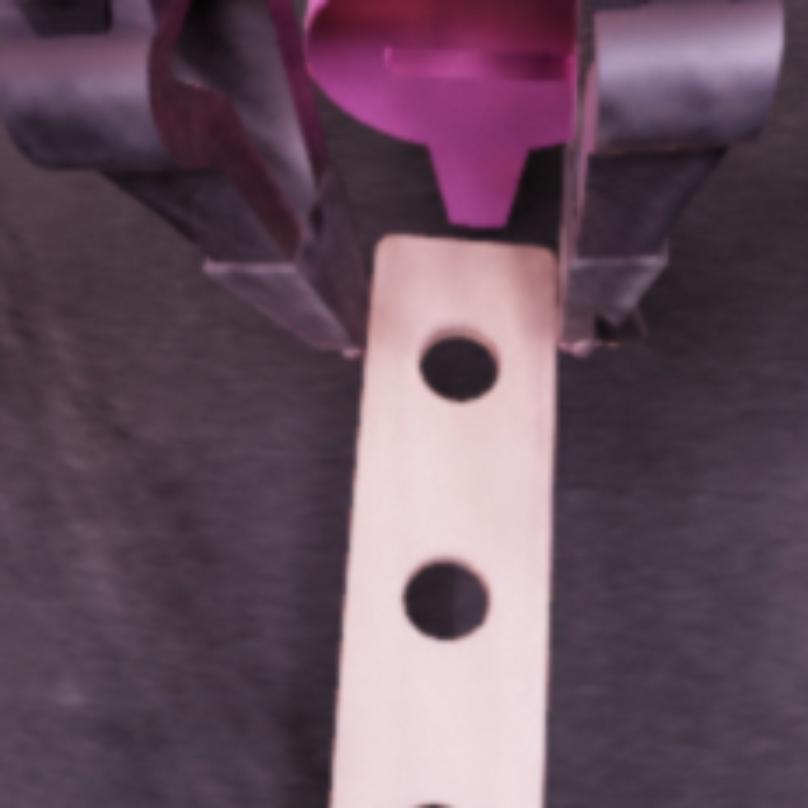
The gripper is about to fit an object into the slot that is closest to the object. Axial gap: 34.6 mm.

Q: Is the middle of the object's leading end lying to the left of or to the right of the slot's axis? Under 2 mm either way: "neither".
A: neither
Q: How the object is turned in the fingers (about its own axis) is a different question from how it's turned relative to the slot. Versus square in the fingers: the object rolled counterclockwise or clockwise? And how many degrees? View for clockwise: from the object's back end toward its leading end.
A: clockwise, 11.0°
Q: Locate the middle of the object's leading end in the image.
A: [467, 246]
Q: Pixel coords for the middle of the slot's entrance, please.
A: [478, 65]
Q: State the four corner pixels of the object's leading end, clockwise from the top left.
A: [380, 232], [555, 245], [551, 259], [380, 246]
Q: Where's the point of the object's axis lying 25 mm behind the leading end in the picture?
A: [458, 392]
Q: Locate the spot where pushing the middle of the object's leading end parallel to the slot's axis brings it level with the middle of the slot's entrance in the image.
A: [476, 68]
